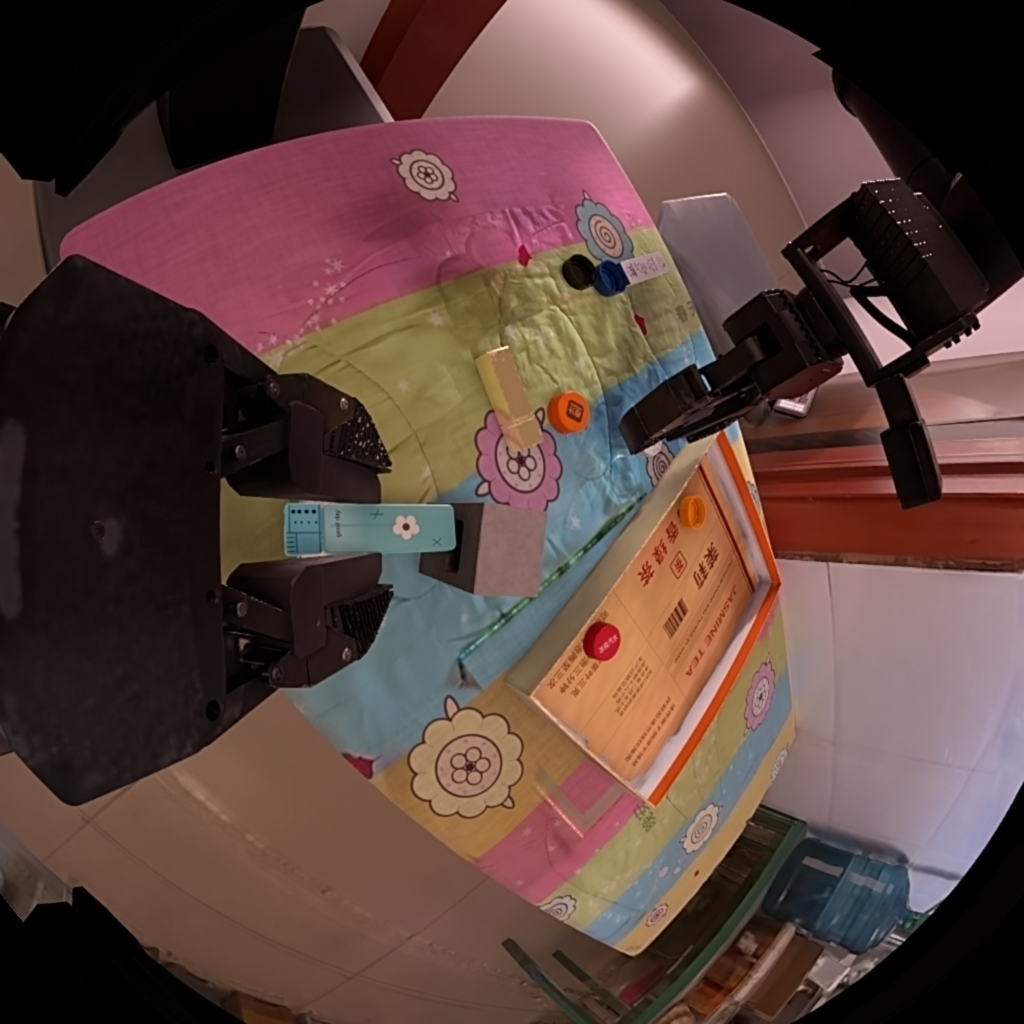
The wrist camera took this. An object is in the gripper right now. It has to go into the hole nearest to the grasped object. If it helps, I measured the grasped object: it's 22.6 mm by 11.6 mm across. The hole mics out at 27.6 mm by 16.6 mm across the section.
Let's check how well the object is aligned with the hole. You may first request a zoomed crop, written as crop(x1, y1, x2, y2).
crop(250, 400, 470, 620)
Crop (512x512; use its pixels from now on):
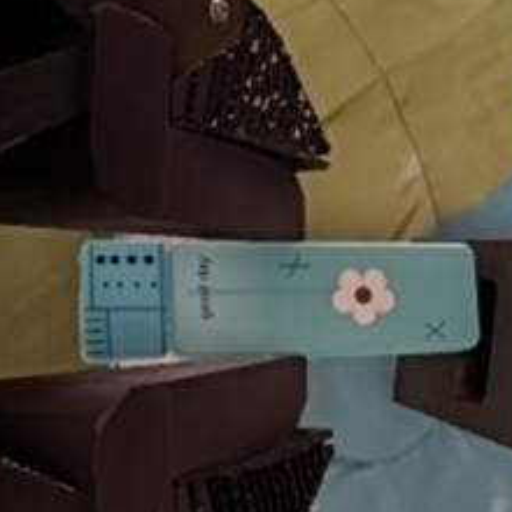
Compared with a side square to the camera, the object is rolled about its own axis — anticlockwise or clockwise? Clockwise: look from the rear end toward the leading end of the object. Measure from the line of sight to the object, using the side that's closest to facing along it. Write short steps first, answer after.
Across its leading end, its midline runs from (466, 247) to (473, 347)
Square to the camera, that would run from (469, 246) to (471, 347)
So it's rolled about 7° anticlockwise
Answer: Anticlockwise
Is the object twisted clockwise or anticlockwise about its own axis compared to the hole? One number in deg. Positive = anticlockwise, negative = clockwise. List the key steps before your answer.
Across its leading end, its midline runs from (466, 247) to (473, 347)
Matched to the hole, that would run from (470, 246) to (470, 347)
So it's rolled about 10° anticlockwise
Answer: 10
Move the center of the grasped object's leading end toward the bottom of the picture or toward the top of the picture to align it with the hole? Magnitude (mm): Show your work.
Leading end at (470, 297), hole at (475, 341)
Gap along the axis ≈ 3.5 mm
Pushed straight in, it lands at (484, 299)
Its miss has a component of 43.0 px toward the top of the picture
Scale that way ≈ 4.6 px/mm
Offset = 43.0 / 4.6 = 9.3 mm
Answer: 9.3 mm down
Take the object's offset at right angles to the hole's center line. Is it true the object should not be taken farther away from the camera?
No
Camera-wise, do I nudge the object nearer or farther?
farther
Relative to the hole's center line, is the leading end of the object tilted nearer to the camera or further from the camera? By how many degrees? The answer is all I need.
1° nearer
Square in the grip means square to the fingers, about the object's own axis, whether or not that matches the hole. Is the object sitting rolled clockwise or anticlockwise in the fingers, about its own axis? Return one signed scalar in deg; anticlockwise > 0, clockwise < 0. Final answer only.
8
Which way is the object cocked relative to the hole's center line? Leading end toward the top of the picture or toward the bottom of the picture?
Up
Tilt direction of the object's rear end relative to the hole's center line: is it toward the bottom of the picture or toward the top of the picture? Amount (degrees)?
7° down
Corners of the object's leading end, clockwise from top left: (456, 251), (476, 243), (484, 345), (463, 349)
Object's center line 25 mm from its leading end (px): (359, 299)
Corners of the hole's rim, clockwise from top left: (467, 277), (499, 279), (484, 409), (453, 398)
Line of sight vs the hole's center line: 65°
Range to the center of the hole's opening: 22.5 cm
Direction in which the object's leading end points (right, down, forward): [0.85, 0.00, 0.53]
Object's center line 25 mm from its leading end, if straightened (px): (360, 283)
